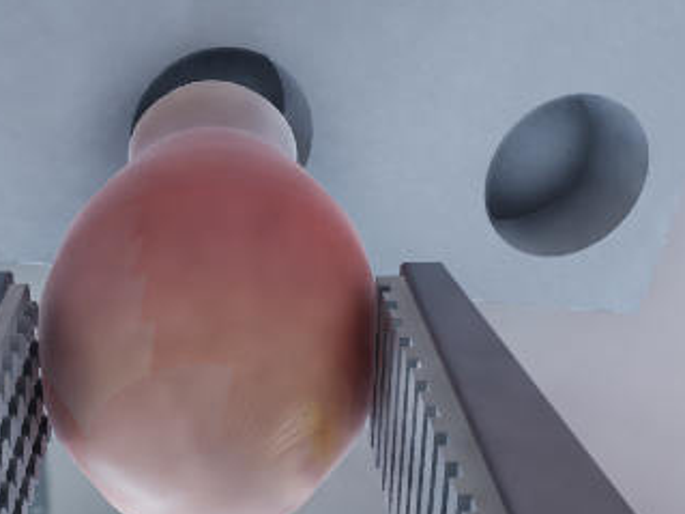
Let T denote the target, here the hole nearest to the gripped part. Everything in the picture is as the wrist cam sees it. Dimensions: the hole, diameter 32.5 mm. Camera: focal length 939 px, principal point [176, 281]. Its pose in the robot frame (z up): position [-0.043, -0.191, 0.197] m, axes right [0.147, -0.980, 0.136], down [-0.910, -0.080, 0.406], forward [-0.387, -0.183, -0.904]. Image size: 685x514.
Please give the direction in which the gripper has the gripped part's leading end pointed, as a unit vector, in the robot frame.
[0.20, -0.14, -0.97]

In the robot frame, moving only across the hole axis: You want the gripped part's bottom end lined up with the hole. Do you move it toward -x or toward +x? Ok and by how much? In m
0.0006 m +x

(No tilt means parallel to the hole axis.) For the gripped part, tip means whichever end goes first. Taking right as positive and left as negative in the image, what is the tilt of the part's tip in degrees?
10°

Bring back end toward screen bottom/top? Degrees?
Toward screen top, 10°

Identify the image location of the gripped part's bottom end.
[212, 153]

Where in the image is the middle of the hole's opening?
[222, 139]

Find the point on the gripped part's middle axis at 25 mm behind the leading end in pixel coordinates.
[211, 231]

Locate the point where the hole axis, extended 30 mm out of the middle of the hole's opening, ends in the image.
[259, 195]

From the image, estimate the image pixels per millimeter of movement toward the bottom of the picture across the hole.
5.6

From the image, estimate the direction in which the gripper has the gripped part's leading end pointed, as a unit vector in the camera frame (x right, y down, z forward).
[0.04, -0.57, 0.82]

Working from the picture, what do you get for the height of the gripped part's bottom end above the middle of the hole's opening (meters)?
0.0074

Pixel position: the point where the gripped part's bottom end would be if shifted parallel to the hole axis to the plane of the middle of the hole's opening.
[205, 141]

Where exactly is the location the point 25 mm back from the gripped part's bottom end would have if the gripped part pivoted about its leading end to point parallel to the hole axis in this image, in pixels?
[241, 202]
